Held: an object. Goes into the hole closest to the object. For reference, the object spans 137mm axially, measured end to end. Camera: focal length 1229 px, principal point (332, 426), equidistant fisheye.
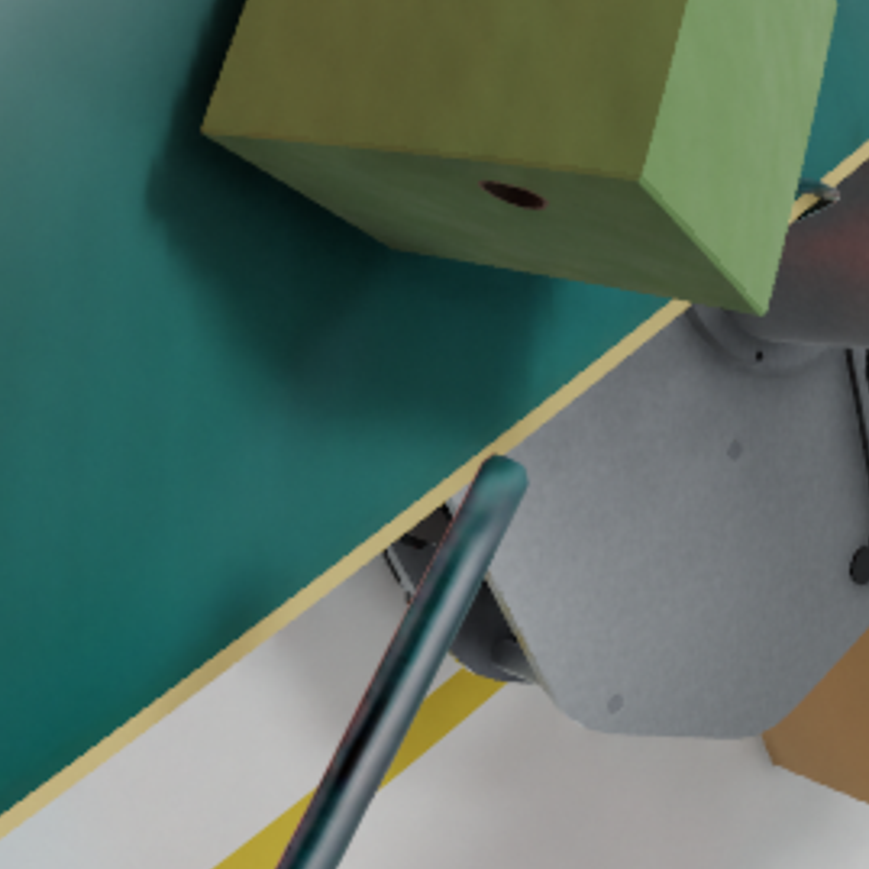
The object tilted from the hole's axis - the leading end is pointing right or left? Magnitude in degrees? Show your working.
Leading end at (511, 462)
30 mm back along its center line: (383, 723)
If it were straight, that would be at (424, 734)
The difference has a component of 43.0 px left
At about 9.66 px/mm, that's 43.0 / 9.66 = 4.5 mm
Its tail end leans asin(4.5 / 30) = 9° that way, so its leading end points right
Final answer: Right, 9 degrees
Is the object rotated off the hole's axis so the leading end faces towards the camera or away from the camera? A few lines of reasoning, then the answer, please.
If it were straight, the object would be seen about 87° from end-on
It's seen about 78° from end-on
Its tail end leans 87 - 78 = 9° towards the camera, so its leading end points away from the camera
Final answer: Away
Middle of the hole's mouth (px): (512, 195)
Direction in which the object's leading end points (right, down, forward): [0.45, -0.88, 0.17]
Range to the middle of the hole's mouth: 13.5 cm
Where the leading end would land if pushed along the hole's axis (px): (585, 211)
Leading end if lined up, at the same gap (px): (437, 440)
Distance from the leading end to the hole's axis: 8.4 mm
